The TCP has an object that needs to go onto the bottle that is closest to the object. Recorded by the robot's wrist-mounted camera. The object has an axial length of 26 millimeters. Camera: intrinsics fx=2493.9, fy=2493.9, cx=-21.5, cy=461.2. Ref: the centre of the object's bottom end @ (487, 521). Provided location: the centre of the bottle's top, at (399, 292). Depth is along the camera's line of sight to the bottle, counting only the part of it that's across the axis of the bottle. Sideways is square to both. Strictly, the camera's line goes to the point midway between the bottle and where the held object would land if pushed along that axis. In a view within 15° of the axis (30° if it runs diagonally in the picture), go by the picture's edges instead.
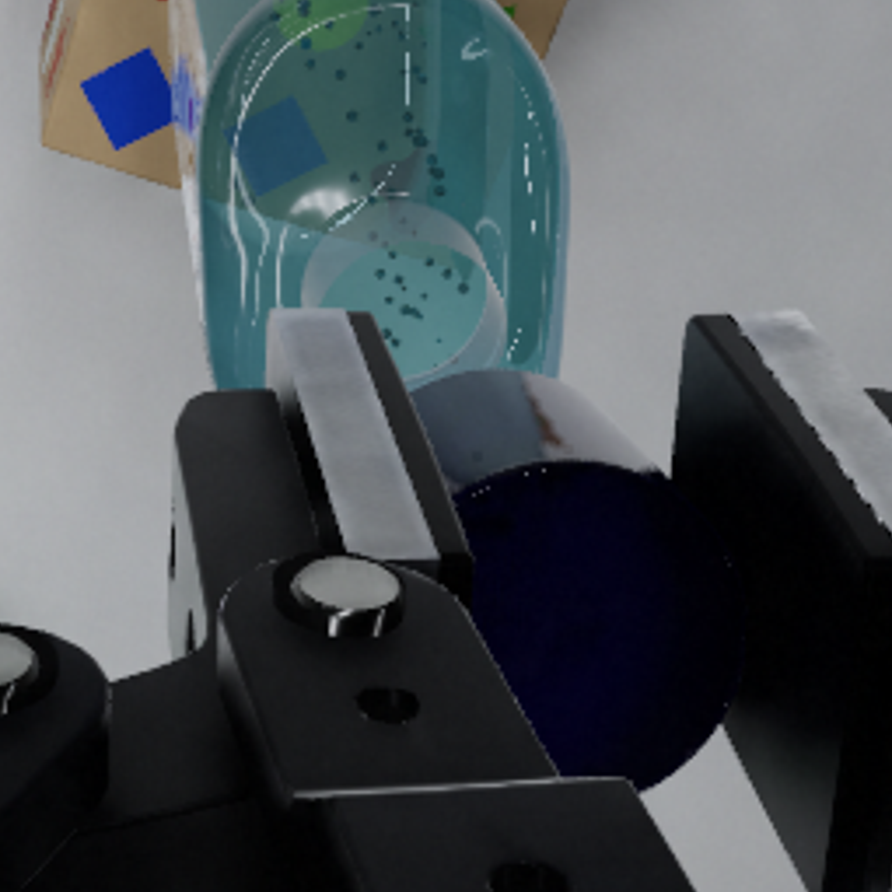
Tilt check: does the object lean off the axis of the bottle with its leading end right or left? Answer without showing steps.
Left

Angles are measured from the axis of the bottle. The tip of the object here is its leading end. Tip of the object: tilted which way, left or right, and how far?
3° to the left
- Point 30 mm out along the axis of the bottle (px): (449, 429)

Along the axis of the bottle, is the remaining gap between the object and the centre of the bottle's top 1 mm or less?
No

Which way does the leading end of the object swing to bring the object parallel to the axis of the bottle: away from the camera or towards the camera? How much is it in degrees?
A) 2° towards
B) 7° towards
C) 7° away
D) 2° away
B

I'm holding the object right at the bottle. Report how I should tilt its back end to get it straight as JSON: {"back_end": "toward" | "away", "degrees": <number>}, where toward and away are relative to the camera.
{"back_end": "away", "degrees": 7}
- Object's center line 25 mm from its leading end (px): (556, 637)
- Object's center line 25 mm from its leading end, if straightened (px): (548, 686)

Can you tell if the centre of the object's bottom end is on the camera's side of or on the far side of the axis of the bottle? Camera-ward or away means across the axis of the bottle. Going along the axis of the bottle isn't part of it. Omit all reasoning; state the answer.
Far side

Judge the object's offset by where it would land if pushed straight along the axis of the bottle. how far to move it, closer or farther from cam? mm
closer, 6.6 mm
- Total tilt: 8°
